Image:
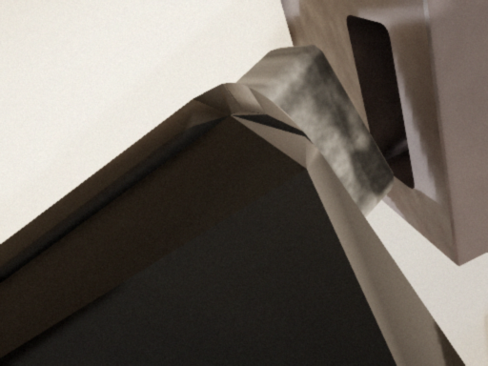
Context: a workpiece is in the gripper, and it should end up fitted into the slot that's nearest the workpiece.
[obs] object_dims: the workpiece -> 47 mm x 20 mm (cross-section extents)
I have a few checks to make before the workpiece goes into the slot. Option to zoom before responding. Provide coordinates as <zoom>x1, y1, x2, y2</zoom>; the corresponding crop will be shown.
<zoom>170, 0, 460, 290</zoom>
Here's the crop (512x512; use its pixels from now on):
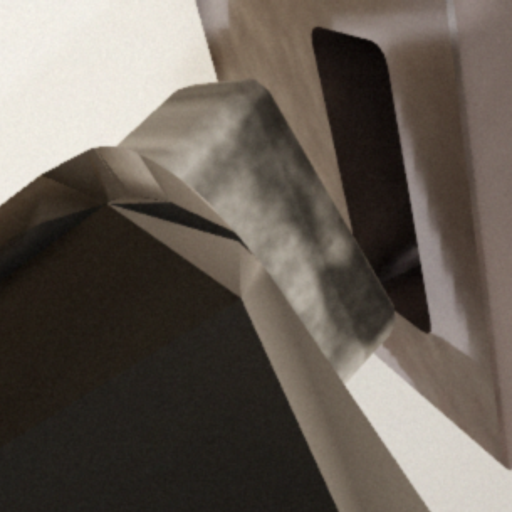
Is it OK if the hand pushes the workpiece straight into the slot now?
No. Tilt the workpiece's back end 19° toward the top of the picture and 9° further from the camera, pivoting on its leading end. Turn it 7° clockwise, as seen from its back end. Shift the workpiece 2.6 mm toward the bottom of the picture. Then slide it straight in.
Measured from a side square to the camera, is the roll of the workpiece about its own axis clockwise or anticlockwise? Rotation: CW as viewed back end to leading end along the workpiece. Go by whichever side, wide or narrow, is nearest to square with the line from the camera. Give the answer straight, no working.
clockwise
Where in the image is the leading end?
(299, 200)
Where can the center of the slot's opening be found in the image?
(372, 186)
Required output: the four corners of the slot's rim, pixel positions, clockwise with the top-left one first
(307, 23), (384, 43), (433, 340), (364, 287)
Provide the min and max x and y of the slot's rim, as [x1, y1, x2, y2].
[307, 23, 433, 340]
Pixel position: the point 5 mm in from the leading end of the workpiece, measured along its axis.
(278, 222)
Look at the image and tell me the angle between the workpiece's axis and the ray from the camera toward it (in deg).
63°
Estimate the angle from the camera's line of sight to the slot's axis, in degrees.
66°
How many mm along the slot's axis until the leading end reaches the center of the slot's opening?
11.5 mm
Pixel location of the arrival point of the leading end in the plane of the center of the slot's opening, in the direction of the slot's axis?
(366, 170)
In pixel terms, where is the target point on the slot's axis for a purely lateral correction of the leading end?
(306, 216)
